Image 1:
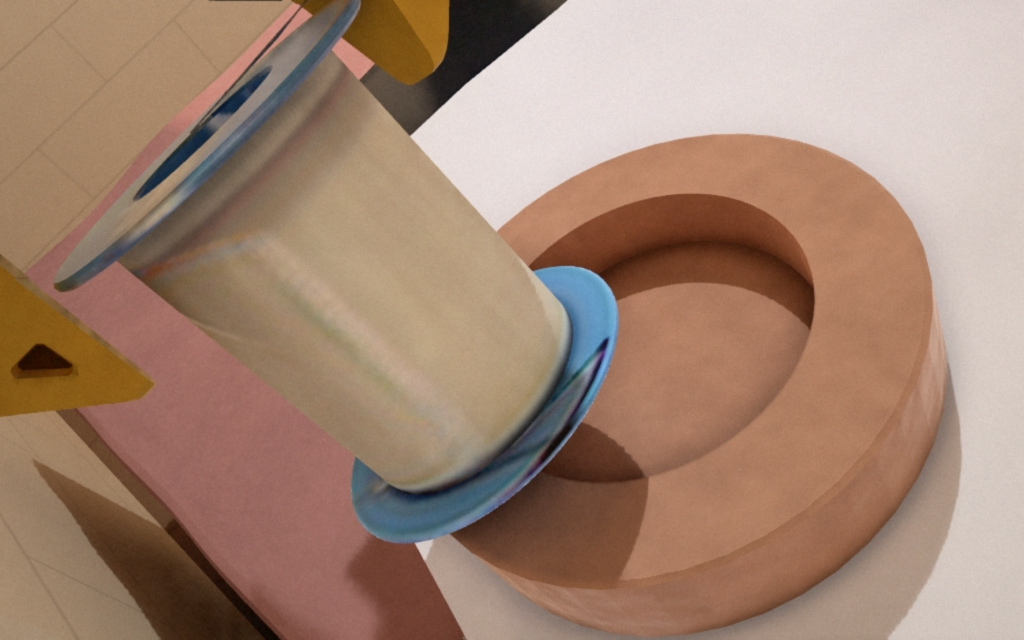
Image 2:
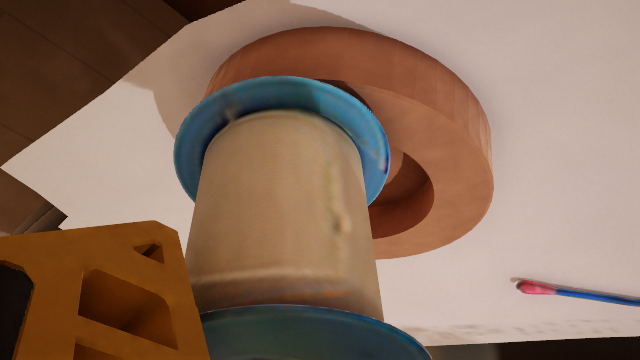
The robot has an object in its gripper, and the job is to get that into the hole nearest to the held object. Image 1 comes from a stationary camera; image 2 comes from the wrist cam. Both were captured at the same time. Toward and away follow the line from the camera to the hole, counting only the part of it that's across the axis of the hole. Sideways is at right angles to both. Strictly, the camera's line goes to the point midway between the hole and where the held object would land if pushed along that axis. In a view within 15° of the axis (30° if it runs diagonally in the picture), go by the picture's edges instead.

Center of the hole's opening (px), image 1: [631, 323]
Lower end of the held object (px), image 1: [479, 395]
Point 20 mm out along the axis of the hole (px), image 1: [585, 247]
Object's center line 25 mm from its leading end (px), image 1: [373, 294]
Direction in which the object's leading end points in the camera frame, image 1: [0.62, 0.64, 0.45]
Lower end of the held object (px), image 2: [283, 166]
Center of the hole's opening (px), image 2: [333, 192]
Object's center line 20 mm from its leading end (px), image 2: [282, 226]
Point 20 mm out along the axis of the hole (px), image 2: [324, 250]
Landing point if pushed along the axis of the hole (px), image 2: [290, 136]
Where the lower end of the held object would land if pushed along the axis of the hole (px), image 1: [507, 426]
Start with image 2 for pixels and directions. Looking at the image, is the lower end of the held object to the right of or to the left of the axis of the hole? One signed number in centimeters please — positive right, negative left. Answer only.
-1.54
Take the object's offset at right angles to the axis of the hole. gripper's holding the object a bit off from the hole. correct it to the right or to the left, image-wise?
to the right
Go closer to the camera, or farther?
Farther.
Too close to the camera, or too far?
Too close.
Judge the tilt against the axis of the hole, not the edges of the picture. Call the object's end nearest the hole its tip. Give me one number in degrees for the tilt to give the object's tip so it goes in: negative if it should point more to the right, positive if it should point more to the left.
-10°
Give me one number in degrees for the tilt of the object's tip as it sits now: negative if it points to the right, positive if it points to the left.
+10°
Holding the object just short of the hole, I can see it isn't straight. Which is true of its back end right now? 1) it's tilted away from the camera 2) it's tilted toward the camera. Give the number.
2
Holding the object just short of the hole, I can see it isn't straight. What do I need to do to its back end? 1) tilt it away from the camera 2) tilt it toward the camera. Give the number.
1
